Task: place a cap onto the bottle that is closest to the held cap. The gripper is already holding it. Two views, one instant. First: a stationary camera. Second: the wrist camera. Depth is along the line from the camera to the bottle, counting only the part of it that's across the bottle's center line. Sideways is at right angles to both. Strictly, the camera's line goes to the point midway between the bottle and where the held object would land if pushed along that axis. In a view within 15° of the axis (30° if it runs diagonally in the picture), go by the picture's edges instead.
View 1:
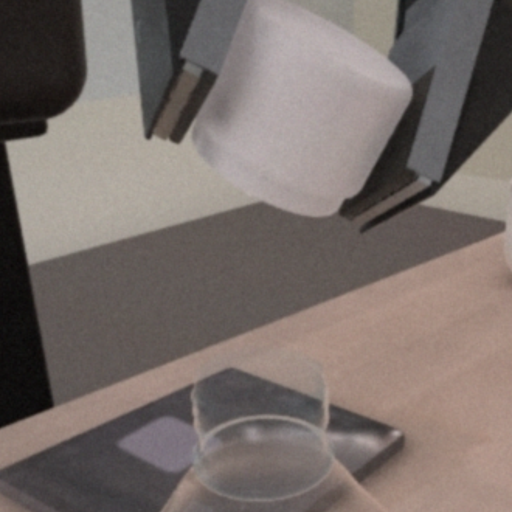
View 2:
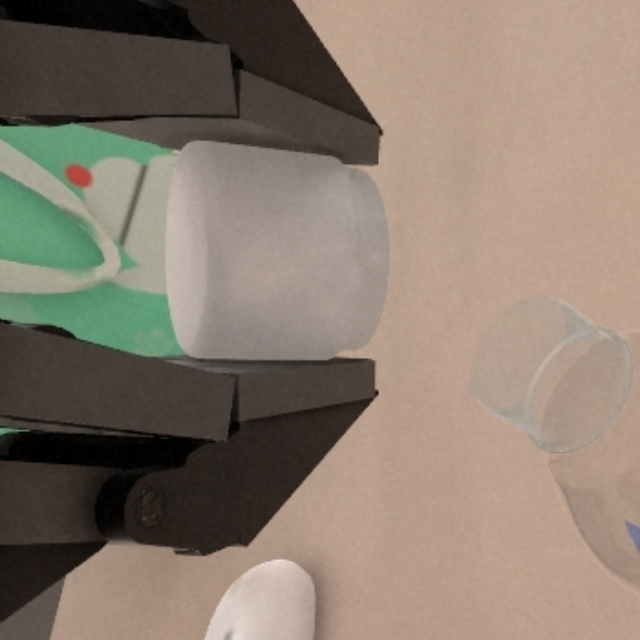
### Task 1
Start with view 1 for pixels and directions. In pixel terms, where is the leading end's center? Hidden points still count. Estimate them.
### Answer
(266, 169)

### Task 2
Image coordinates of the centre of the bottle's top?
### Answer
(260, 385)

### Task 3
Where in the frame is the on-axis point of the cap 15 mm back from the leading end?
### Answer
(305, 92)

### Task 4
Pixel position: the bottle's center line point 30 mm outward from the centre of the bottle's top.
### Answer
(253, 237)

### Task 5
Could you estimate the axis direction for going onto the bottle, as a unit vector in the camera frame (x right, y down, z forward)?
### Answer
[0.02, 0.90, 0.43]

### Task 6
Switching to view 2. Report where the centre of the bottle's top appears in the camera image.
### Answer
(523, 355)

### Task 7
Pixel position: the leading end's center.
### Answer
(356, 260)

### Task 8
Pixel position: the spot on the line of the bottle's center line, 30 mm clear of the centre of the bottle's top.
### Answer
(403, 277)

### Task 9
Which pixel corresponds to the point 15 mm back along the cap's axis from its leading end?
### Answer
(255, 253)

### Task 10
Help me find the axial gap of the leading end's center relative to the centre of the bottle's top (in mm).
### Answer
40.9

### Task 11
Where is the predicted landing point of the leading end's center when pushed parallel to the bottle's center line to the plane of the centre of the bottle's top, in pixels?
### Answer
(531, 371)

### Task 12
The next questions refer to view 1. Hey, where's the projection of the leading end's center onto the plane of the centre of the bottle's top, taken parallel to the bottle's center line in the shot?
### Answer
(274, 373)

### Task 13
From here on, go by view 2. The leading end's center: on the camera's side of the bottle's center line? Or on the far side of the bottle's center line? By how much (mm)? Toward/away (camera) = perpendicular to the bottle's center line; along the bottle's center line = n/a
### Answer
5.1 mm to the camera's side

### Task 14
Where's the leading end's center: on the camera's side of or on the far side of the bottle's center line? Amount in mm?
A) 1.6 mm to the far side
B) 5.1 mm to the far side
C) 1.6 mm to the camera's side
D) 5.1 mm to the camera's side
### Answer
D

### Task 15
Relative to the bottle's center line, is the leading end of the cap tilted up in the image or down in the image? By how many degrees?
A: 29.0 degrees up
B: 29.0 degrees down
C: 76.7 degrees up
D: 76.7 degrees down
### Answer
A

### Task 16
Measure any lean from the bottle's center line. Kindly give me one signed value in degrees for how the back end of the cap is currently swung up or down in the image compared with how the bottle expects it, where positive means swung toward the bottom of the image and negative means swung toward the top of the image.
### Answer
+29.0°

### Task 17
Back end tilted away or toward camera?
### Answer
away

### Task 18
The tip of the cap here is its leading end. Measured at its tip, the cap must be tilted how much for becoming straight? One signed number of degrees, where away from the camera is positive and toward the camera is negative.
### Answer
+3.3°

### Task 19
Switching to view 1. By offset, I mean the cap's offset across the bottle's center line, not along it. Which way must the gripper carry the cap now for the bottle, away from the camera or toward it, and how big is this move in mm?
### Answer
Toward the camera, 4.6 mm.

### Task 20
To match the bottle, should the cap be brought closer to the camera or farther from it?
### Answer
Closer

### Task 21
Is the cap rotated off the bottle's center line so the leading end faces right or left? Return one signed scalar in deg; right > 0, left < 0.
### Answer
-27.5

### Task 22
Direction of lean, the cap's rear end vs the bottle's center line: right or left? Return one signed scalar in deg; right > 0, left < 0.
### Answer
27.5
